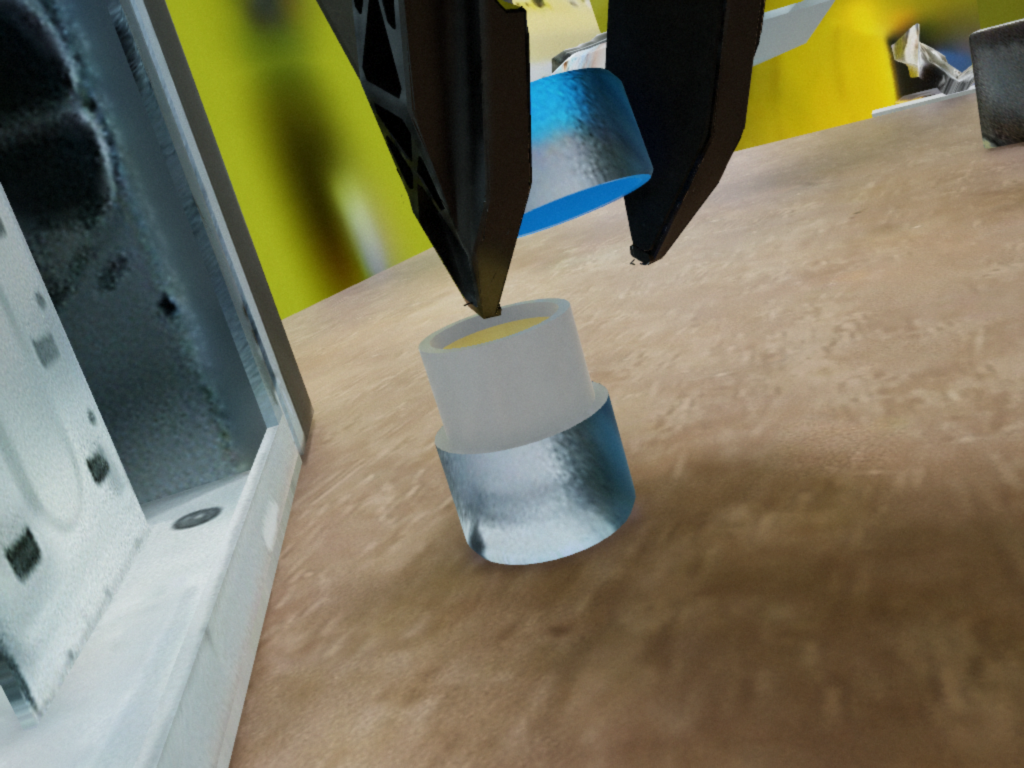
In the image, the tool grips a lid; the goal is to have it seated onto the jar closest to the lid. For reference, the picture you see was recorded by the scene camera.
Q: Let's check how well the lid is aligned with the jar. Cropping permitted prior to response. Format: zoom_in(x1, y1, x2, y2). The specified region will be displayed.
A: zoom_in(310, 0, 880, 570)
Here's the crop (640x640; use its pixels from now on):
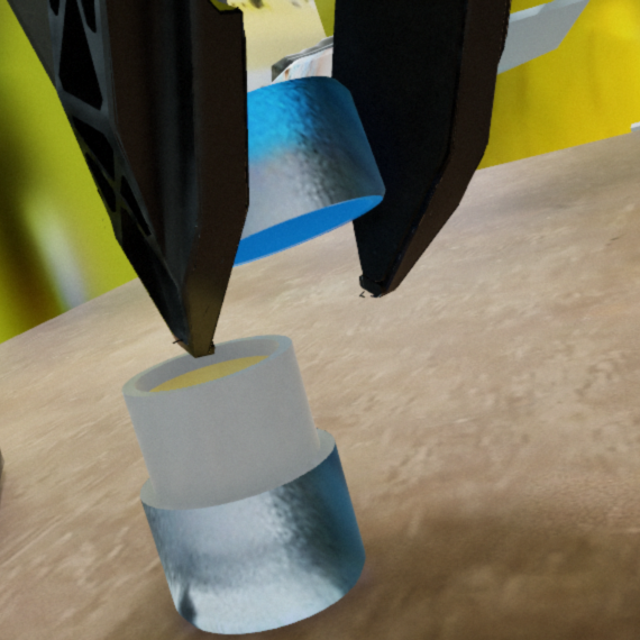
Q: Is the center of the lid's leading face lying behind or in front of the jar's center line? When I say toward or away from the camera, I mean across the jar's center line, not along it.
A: Behind
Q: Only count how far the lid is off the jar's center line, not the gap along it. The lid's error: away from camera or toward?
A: Away from the camera.
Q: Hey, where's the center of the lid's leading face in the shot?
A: (285, 236)
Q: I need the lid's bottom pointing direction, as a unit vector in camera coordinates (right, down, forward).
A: [0.34, 0.94, 0.02]
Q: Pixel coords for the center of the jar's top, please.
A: (206, 364)
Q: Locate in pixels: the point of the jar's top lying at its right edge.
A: (292, 339)
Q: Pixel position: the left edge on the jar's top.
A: (120, 388)
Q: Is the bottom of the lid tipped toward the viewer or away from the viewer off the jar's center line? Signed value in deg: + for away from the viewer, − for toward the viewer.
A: -15
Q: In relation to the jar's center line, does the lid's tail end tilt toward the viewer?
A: No
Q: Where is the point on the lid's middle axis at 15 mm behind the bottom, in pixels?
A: (252, 145)
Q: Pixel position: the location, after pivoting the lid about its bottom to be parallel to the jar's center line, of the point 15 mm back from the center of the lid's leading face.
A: (260, 139)
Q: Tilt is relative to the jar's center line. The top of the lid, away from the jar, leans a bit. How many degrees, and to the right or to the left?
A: 4° to the left
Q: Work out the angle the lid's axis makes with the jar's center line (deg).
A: 15°
